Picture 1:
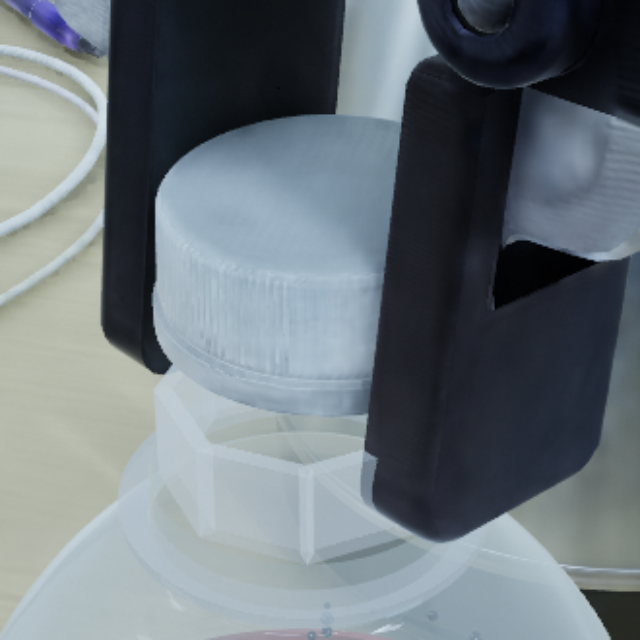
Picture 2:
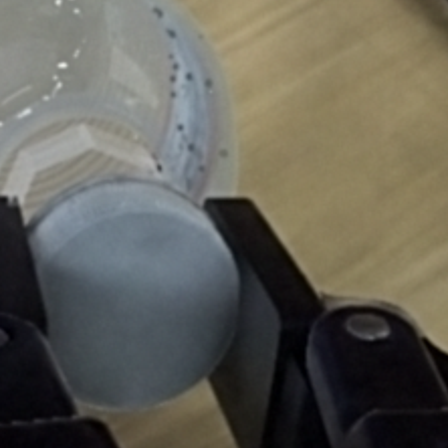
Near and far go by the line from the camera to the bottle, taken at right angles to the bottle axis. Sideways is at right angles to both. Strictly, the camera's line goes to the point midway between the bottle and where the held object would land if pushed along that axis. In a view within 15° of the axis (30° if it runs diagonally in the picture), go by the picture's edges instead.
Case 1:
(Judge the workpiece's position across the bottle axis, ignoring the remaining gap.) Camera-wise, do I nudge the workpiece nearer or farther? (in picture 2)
nearer
